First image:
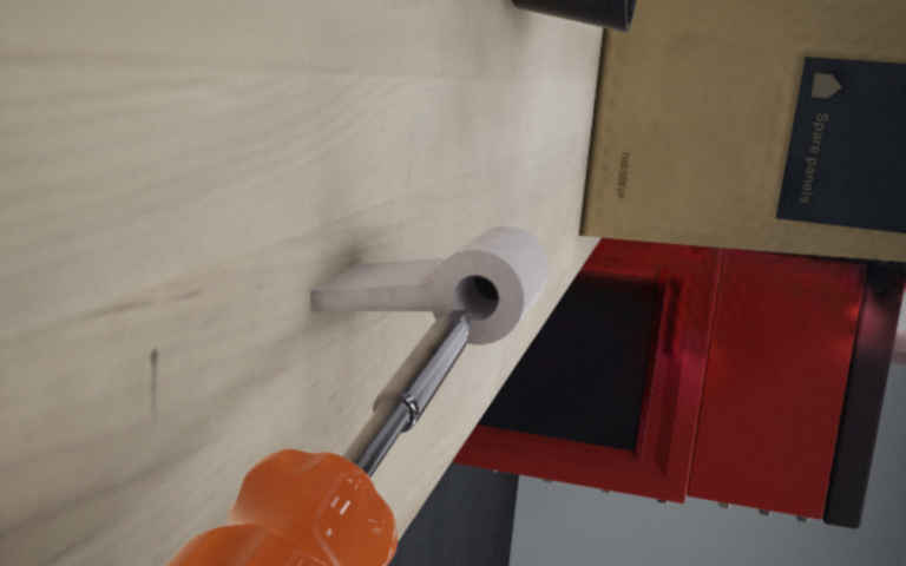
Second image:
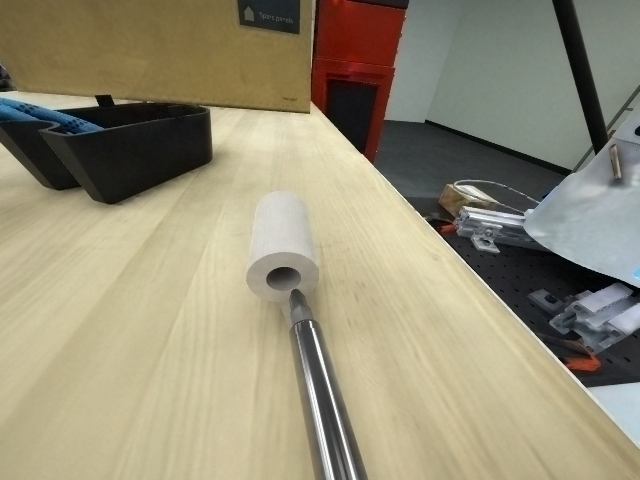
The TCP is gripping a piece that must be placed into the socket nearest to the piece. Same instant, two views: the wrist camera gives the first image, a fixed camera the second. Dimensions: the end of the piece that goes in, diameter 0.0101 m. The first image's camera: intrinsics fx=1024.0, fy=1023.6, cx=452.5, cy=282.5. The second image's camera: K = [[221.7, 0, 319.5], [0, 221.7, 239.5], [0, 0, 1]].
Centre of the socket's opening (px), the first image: (475, 297)
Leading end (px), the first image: (464, 313)
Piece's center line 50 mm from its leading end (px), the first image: (409, 390)
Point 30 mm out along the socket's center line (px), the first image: (449, 323)
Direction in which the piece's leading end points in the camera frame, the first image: [0.25, -0.31, 0.92]
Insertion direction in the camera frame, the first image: [0.23, -0.19, 0.95]
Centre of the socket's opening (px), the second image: (283, 279)
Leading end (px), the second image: (295, 290)
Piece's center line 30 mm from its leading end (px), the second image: (317, 383)
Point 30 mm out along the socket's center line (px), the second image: (286, 367)
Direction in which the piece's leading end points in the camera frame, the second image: [-0.28, -0.61, 0.74]
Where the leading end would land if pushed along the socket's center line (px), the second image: (294, 282)
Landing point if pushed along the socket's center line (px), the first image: (467, 310)

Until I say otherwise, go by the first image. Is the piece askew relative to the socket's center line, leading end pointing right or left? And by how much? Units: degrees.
Right, 1 degree

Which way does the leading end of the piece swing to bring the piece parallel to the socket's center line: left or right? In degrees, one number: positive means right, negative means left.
-1

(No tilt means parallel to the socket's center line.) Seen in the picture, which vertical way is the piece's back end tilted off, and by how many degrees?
Down, 7°

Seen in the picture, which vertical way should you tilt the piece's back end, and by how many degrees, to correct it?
Up, 7°

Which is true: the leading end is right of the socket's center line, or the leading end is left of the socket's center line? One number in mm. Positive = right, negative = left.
-2.2

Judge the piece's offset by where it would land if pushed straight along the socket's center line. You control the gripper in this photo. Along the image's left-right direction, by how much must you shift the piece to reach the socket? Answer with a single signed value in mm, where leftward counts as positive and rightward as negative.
-2.2 mm

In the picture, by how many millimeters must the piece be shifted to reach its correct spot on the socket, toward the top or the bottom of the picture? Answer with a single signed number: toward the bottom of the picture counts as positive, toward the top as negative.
-3.6 mm

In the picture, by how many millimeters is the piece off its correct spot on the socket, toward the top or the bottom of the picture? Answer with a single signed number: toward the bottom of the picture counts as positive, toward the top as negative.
+3.6 mm
